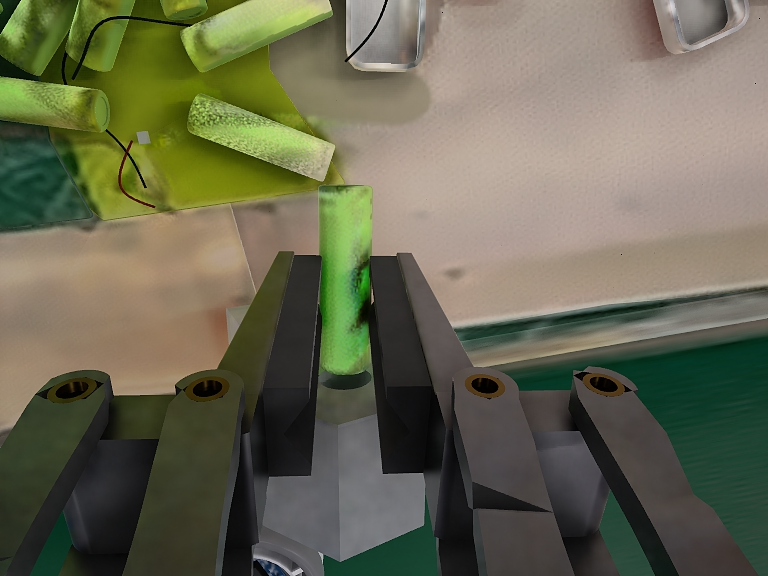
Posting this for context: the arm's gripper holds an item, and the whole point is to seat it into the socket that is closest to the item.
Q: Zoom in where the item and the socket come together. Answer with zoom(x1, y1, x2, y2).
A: zoom(240, 170, 480, 410)
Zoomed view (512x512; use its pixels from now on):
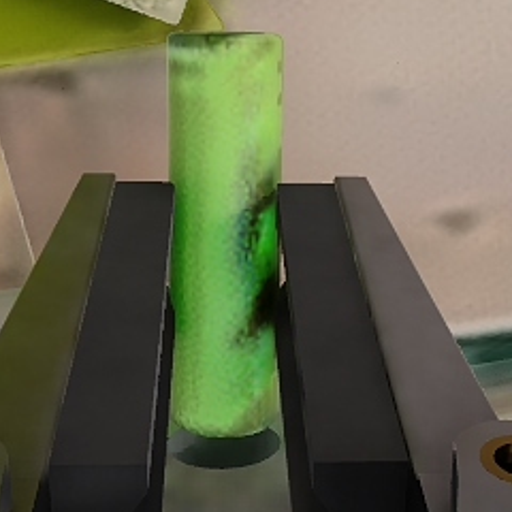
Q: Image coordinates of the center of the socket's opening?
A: (223, 442)
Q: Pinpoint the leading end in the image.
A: (224, 418)
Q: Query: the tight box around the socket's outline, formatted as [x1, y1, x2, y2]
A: [166, 419, 279, 468]
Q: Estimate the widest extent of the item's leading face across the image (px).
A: 108 px
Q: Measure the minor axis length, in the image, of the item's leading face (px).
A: 40 px
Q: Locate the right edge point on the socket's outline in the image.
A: (280, 441)
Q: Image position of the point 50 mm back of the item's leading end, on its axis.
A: (225, 48)
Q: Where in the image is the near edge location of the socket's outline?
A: (223, 469)
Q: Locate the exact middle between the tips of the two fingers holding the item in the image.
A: (225, 255)
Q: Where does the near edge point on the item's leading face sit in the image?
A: (225, 439)
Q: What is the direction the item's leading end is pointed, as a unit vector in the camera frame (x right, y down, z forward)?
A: [-0.02, 0.98, 0.22]
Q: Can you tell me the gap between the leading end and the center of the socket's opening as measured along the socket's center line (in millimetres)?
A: 1.6 mm
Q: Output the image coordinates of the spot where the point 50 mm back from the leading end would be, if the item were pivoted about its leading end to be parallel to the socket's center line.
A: (219, 49)
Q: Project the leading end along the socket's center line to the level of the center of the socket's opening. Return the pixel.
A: (224, 429)
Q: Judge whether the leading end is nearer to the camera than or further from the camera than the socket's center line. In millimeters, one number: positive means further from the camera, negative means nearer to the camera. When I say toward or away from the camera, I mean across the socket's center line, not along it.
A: 4.1
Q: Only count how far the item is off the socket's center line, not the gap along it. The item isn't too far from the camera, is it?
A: Yes, it is.
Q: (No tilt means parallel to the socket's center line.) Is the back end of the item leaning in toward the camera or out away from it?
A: away
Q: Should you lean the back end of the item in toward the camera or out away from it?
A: toward
